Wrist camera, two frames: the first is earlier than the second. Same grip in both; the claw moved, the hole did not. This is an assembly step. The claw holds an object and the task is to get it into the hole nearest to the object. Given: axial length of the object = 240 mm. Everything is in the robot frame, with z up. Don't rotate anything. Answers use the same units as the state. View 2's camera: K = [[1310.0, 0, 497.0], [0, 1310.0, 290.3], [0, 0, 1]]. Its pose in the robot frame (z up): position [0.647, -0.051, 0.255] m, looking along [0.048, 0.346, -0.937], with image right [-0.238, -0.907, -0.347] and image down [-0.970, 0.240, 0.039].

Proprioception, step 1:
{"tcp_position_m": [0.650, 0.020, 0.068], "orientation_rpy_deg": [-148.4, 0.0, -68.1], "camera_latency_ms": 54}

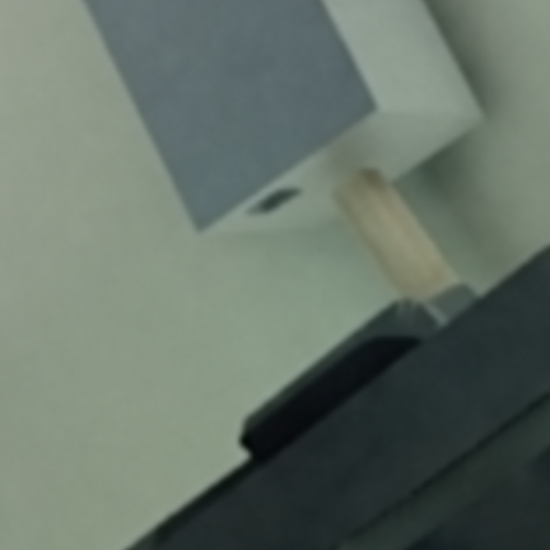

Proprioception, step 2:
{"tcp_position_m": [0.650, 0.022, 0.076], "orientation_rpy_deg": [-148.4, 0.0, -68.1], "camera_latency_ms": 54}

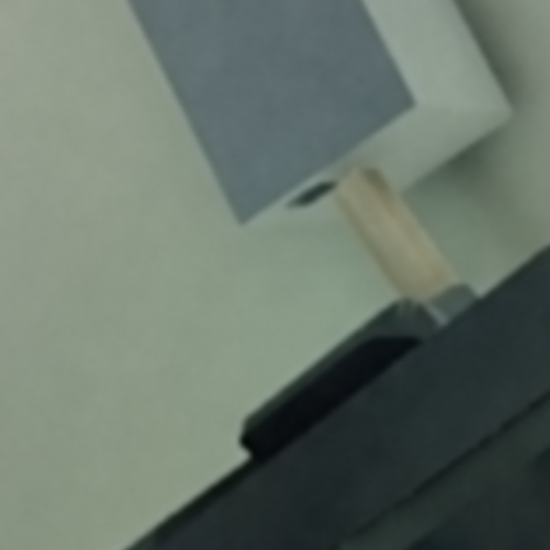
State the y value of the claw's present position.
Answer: 0.022
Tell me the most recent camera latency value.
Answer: 54 ms
